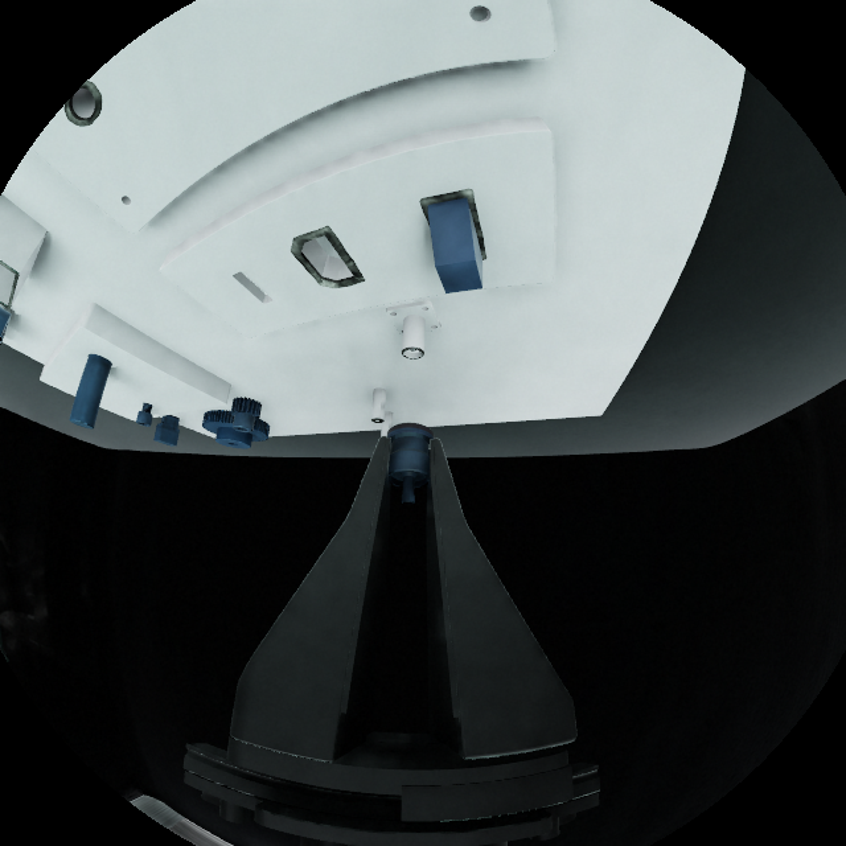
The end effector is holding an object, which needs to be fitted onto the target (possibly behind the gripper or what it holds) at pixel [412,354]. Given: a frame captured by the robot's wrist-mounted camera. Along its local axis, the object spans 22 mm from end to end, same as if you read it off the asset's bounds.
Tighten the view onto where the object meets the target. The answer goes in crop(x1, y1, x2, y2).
crop(270, 220, 590, 540)
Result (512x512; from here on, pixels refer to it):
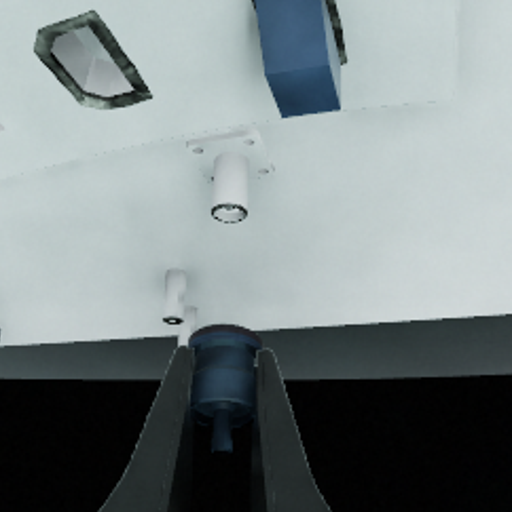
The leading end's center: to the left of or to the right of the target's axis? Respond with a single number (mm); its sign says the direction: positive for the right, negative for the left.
0.4
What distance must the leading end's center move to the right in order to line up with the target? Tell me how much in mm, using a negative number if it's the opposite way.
-0.4
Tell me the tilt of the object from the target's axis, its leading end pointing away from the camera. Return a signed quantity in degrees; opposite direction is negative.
16
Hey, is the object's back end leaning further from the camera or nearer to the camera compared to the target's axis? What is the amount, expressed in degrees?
16° nearer
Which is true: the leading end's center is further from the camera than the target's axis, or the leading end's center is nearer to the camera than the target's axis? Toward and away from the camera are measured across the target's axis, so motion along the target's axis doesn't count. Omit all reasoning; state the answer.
Nearer
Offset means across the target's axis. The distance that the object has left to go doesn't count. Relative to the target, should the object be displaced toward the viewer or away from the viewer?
Away from the viewer
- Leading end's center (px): (225, 343)
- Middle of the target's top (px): (229, 214)
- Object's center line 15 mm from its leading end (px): (222, 416)
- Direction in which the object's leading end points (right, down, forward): [0.01, -0.84, 0.55]
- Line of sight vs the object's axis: 59°
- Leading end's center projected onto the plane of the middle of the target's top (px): (232, 192)
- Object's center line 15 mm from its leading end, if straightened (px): (222, 422)
